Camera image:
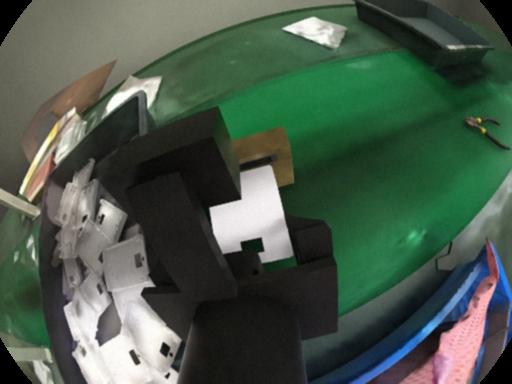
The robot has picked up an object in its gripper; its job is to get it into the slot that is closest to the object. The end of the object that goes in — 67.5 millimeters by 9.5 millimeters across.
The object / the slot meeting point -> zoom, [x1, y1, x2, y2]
[180, 130, 320, 270]
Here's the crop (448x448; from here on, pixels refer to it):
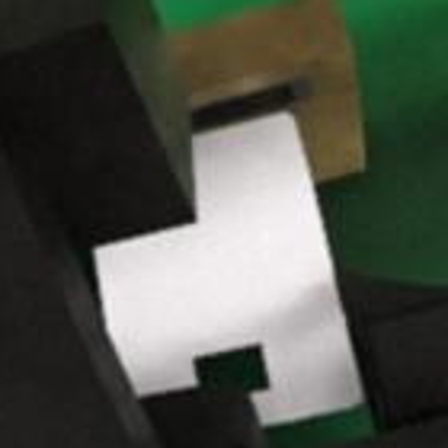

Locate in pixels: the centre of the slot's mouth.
(186,122)

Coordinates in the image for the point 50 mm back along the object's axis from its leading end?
(219,302)

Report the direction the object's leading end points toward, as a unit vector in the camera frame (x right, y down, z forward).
[-0.20, -0.93, 0.30]

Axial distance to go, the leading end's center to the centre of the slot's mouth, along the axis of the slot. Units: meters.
0.0079 m

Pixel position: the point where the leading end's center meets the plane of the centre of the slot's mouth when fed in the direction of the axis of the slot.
(184,121)

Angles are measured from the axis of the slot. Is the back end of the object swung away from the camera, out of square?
Yes

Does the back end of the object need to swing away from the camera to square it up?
No

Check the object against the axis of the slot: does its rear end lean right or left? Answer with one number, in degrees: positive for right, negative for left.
1

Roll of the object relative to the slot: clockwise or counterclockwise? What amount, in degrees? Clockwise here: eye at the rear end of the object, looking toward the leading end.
0°

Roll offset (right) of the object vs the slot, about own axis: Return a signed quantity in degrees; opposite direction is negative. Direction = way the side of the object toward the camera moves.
0
